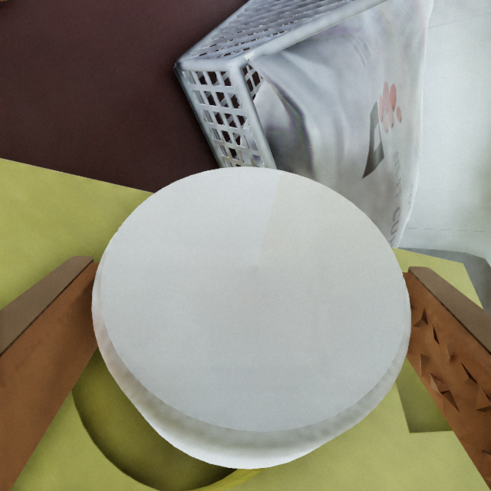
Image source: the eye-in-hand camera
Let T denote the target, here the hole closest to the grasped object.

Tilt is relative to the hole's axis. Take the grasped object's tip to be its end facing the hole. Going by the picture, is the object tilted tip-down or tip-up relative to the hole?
tip-down
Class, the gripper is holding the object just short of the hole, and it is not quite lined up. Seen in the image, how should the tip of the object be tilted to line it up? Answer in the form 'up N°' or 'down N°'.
up 4°
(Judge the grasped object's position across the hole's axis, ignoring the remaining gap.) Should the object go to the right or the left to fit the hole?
It should go to the left.
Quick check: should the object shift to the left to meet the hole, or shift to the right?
It should shift to the left.
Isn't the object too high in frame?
Yes
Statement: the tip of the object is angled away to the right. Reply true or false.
true
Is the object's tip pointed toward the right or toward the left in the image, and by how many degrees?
Toward the right, 21°
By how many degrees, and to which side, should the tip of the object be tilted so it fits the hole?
21° to the left
